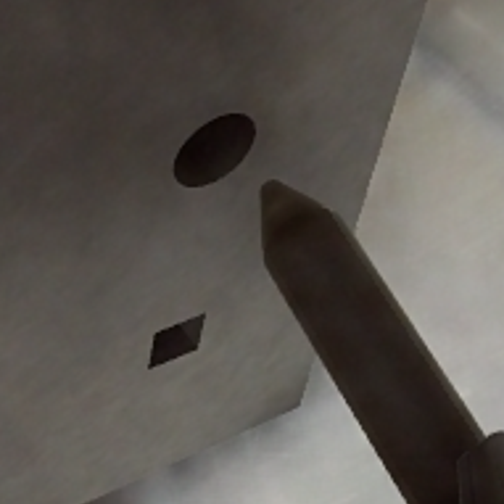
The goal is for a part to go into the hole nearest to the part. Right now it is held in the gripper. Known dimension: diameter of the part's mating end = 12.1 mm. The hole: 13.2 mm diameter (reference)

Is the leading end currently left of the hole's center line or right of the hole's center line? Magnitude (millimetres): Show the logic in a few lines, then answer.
Leading end at [269, 186], hole at [214, 151]
Gap along the axis ≈ 8.5 mm
Pushed straight in, it lands at [235, 144]
Its miss has a component of 19.7 px right
Scale that way ≈ 7.31 px/mm
Offset = 19.7 / 7.31 = 2.7 mm
Final answer: Right, 2.7 mm
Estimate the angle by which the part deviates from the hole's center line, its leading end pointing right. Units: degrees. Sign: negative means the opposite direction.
+5
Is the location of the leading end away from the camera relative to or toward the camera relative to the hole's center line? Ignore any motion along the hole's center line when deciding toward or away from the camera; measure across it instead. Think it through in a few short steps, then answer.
Leading end at [269, 186], hole at [214, 151]
Gap along the axis ≈ 8.5 mm
Pushed straight in, it lands at [235, 144]
Its miss has a component of 8.1 px away from the camera
Scale that way ≈ 4.01 px/mm
Offset = 8.1 / 4.01 = 2.0 mm
Final answer: Away
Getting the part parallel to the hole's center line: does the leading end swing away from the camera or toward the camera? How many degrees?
Toward, 13°
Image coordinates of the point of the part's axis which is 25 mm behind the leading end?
[345, 309]
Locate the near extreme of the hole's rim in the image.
[197, 129]
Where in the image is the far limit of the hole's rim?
[231, 171]
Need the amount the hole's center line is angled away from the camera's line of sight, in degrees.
57°
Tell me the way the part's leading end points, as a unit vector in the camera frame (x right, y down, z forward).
[-0.43, -0.71, 0.56]
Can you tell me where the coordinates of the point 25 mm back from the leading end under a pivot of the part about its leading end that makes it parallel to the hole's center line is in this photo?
[375, 317]
